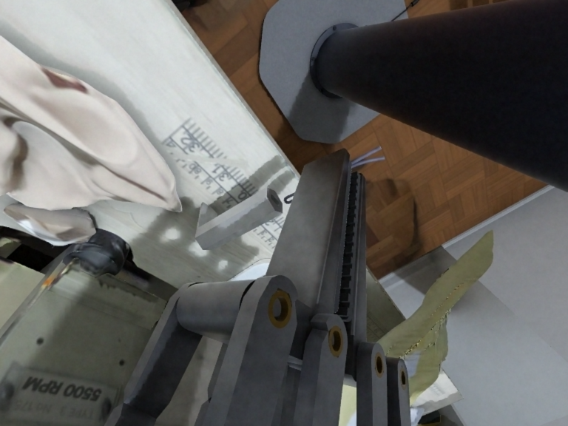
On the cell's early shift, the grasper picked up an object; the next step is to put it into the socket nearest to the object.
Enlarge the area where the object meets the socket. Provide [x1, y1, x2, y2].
[230, 140, 330, 240]
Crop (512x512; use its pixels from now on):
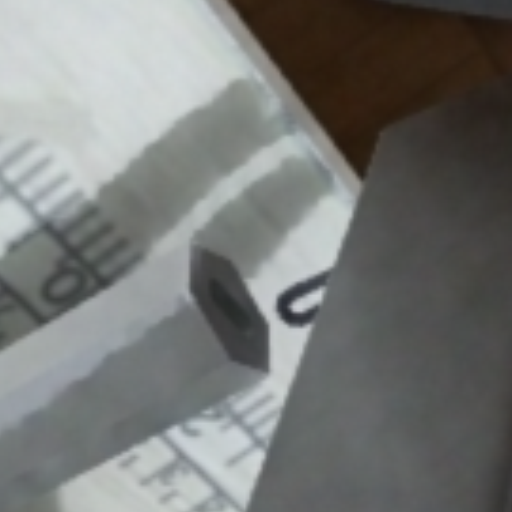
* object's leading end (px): [279, 317]
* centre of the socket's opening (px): [231, 308]
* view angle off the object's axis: 62°
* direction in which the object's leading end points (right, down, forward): [-0.78, 0.40, 0.49]
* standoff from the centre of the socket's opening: 0.0039 m
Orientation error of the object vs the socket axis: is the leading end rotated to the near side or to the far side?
far side
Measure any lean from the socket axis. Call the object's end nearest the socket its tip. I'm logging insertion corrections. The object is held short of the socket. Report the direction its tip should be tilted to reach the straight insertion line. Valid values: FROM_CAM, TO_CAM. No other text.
TO_CAM
